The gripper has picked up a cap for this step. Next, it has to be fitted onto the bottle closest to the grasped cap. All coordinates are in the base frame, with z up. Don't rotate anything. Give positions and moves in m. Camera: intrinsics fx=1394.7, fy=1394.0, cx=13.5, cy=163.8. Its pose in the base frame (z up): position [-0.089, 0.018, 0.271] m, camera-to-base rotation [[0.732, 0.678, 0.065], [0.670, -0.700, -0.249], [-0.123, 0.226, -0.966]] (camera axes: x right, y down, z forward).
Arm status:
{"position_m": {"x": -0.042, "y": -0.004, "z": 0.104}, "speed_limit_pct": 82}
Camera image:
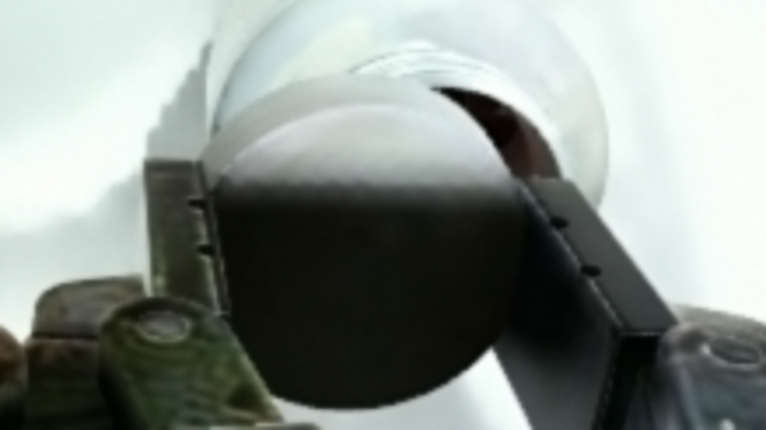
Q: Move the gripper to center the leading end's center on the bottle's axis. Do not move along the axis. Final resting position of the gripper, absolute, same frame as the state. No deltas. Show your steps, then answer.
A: Now at {"x": -0.042, "y": -0.004, "z": 0.104}
Move by {"x": 0.009, "y": 0.009, "z": 0.000}
x: -0.042 + 0.009 = -0.033
y: -0.004 + 0.009 = 0.005
z: 0.104 + 0.000 = 0.104
So: {"x": -0.033, "y": 0.005, "z": 0.104}
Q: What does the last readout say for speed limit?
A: 82%
